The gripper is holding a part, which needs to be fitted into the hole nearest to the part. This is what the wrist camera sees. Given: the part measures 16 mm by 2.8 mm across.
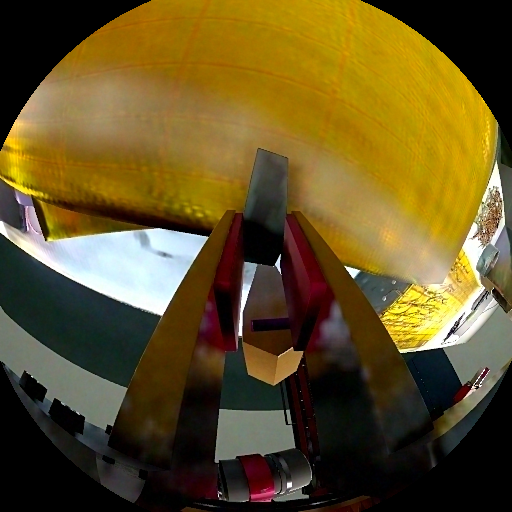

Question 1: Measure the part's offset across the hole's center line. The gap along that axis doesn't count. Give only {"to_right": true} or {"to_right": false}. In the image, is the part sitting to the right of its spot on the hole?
{"to_right": false}
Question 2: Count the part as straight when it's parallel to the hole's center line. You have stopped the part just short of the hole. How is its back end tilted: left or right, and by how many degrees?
Right, 4°
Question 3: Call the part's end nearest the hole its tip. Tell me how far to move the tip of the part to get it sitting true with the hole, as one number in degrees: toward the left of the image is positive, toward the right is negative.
-4°
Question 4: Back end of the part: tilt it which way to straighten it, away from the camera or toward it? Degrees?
Toward the camera, 5°
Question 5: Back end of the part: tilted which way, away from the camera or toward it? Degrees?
Away from the camera, 5°
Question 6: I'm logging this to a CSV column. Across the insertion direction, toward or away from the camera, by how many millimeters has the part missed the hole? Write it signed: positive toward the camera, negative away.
-8
